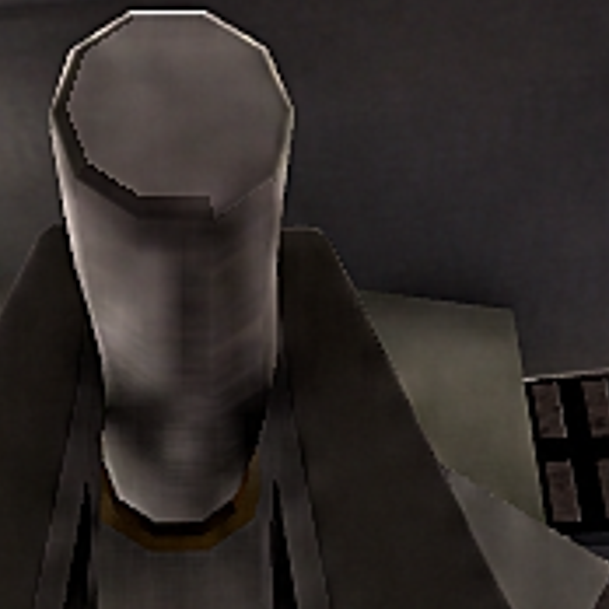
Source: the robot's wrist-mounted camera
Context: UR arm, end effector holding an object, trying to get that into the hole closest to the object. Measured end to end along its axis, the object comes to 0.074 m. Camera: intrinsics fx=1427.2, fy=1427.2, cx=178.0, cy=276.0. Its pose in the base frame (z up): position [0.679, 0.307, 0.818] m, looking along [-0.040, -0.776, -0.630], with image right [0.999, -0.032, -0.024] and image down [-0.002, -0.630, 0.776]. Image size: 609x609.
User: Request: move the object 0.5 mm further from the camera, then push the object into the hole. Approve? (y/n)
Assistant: No. Swing the object's back end 11° further from the camera, pivoting on its leading end. Then make that move, and guide it straight in.
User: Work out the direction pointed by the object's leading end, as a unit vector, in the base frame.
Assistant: [-0.05, -0.92, -0.39]
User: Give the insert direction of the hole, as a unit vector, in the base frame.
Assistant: [-0.06, -0.98, -0.21]
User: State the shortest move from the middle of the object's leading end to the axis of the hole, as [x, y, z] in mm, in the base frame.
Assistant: [0.1, 0.1, -0.5]
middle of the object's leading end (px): [174, 459]
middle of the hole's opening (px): [175, 471]
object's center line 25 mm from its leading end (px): [178, 400]
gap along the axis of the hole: 4.7 mm
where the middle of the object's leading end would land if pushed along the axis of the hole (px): [173, 477]
